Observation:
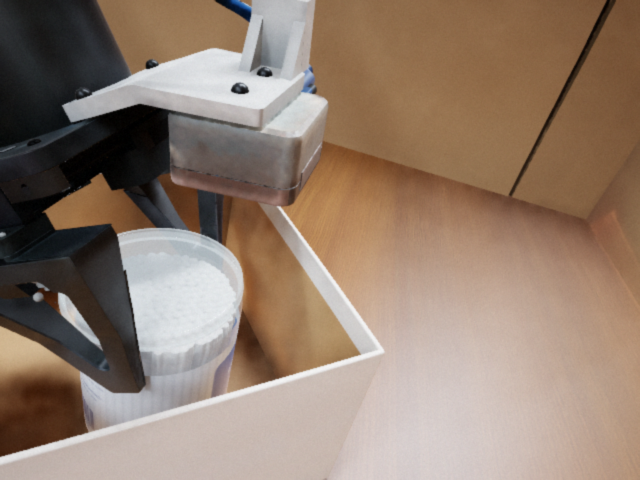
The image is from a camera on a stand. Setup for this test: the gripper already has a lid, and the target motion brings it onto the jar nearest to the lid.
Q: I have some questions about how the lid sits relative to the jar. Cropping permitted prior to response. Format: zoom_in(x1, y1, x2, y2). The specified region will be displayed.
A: zoom_in(0, 110, 360, 470)
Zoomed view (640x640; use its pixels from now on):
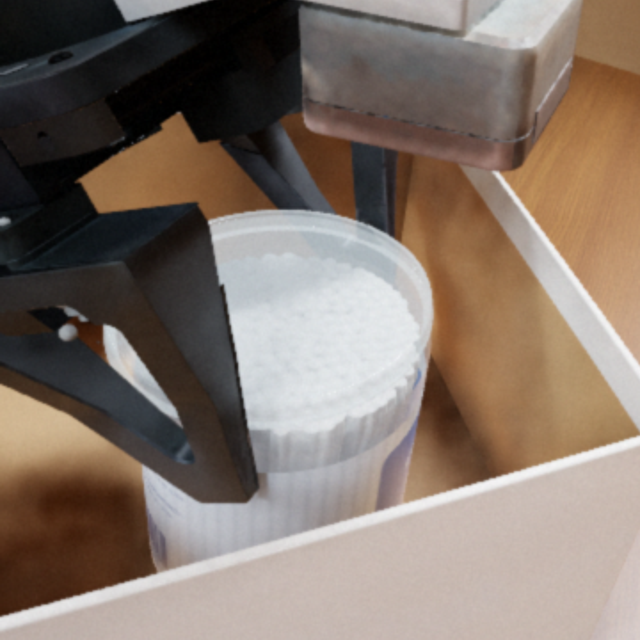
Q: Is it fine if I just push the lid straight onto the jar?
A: No. Tilt the lid's top 4° right, pivoting on its bottom. Shift the lid 3 mm right. Then slide it straight on.
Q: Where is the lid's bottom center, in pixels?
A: [278, 312]
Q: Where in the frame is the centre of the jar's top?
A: [289, 332]
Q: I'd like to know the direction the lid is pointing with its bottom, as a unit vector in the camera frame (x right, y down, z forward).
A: [-0.15, 0.82, 0.56]
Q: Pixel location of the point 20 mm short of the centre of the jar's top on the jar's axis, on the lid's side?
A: [292, 274]
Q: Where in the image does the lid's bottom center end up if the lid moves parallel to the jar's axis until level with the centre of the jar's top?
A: [277, 328]
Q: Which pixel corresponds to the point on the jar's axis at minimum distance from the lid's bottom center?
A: [290, 316]
